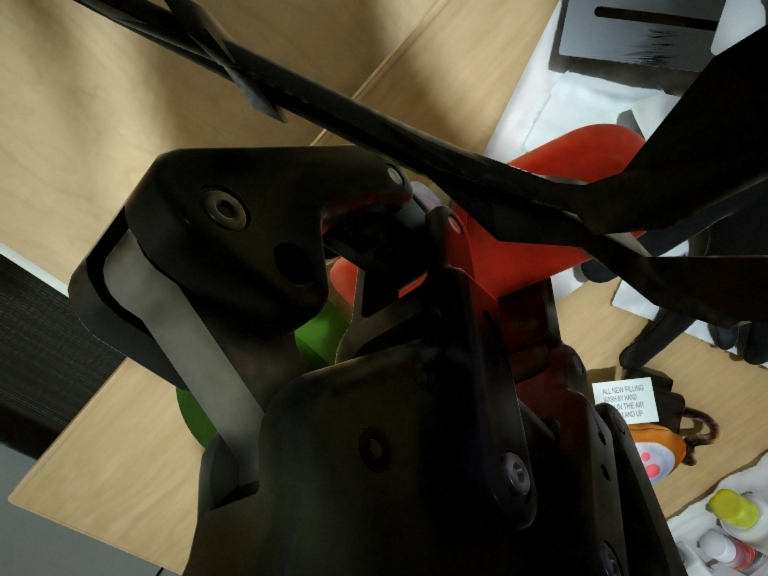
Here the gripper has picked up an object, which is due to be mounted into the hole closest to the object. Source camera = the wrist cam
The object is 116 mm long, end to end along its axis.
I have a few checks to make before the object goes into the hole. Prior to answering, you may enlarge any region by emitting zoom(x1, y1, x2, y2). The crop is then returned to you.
zoom(190, 110, 640, 560)
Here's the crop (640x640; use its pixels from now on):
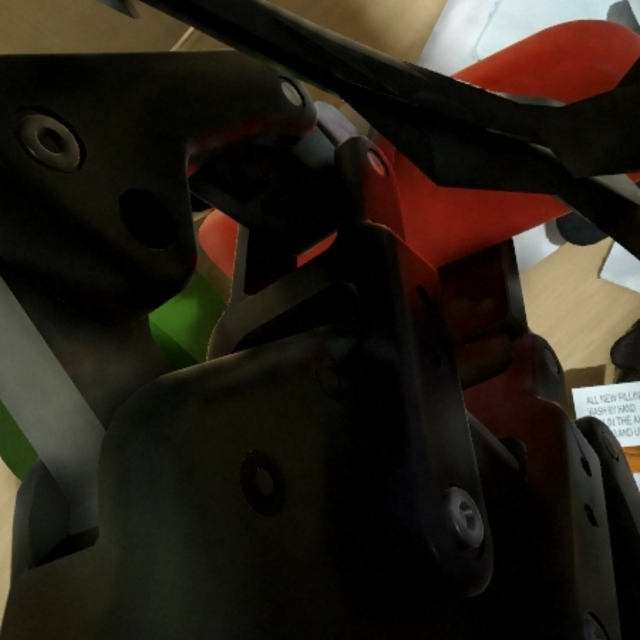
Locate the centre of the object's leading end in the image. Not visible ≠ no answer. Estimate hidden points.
[250, 266]
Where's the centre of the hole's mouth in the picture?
[151, 362]
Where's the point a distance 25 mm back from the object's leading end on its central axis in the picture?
[307, 240]
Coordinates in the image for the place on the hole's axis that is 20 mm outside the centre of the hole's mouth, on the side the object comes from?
[191, 346]
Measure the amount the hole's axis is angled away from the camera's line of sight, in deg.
35
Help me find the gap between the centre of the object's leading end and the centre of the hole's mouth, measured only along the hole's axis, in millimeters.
27.6
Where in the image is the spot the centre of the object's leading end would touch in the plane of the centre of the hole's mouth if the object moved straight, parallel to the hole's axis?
[196, 293]
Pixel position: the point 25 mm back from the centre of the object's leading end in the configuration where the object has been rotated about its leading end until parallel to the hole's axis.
[310, 237]
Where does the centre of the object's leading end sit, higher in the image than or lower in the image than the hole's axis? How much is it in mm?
14.2 mm higher
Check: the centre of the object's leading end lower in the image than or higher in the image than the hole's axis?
Higher
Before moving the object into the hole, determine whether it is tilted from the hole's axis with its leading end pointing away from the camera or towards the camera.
Away
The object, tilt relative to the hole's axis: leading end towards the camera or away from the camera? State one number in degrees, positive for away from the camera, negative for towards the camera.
4
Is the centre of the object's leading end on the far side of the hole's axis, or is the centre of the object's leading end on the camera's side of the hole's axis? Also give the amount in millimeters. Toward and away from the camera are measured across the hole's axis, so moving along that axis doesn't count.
27.4 mm to the far side
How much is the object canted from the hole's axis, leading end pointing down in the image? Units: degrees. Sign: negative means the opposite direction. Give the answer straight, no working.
-1
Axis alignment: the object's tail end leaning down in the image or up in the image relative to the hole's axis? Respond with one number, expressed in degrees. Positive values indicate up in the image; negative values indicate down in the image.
-1
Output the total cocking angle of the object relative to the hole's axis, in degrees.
4
